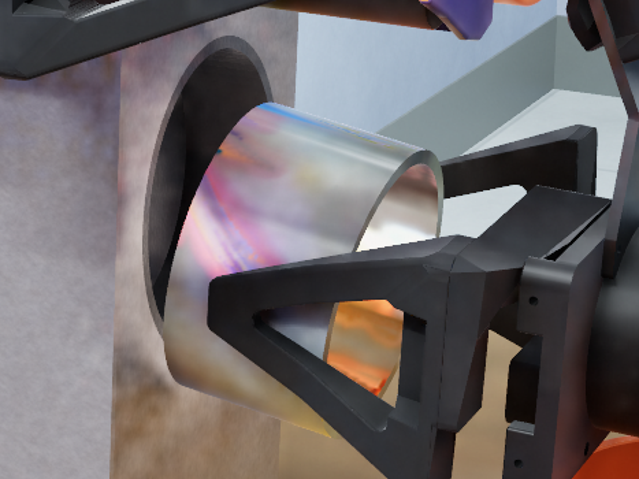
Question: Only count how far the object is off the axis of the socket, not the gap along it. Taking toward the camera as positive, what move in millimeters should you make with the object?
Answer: 1.5 mm
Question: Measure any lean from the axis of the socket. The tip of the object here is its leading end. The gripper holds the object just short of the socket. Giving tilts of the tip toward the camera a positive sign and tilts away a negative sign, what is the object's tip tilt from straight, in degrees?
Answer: +3°
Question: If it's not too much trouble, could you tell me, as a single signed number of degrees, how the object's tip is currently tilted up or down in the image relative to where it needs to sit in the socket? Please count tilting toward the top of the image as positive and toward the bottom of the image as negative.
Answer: +9°
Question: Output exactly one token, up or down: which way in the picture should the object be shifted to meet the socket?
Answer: up
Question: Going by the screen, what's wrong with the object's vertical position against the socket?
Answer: It's low
